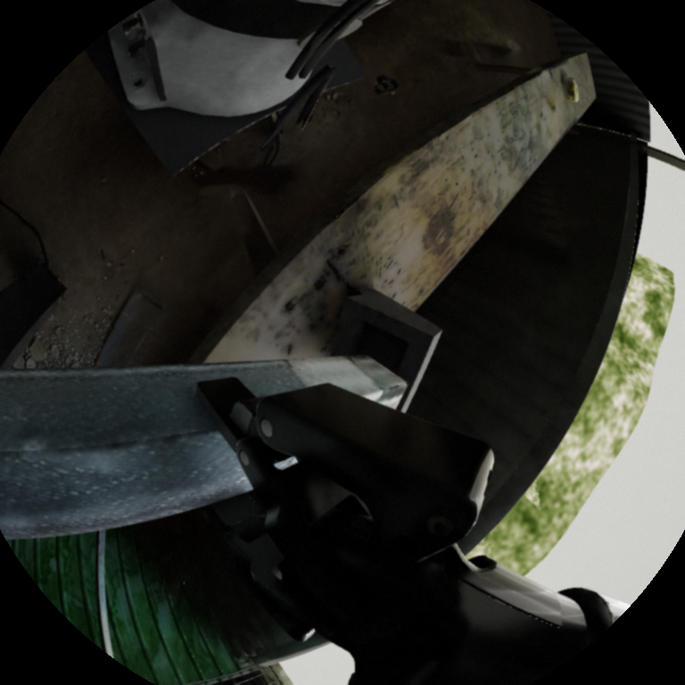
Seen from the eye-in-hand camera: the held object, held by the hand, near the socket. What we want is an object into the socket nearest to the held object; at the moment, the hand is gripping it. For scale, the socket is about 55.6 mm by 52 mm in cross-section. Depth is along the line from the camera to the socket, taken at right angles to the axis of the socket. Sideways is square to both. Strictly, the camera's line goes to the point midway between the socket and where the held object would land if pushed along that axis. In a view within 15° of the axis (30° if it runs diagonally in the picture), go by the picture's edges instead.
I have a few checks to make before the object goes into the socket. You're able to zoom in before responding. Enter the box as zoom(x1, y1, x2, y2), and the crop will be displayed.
zoom(130, 240, 540, 650)
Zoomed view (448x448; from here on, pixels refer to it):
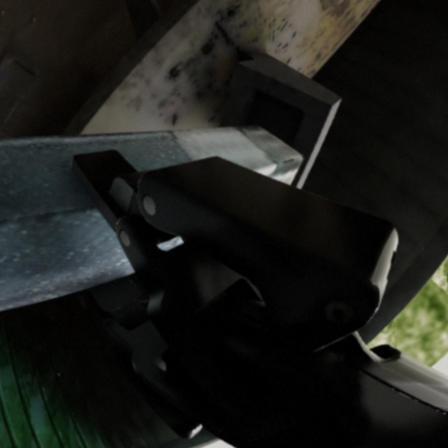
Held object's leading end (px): (266, 168)
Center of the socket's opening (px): (266, 127)
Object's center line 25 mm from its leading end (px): (247, 173)
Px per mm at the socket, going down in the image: 1.2
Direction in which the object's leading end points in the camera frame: [0.64, 0.00, 0.77]
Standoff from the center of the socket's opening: 22.8 mm
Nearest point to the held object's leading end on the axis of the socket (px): (253, 135)
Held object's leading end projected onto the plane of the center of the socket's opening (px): (278, 158)
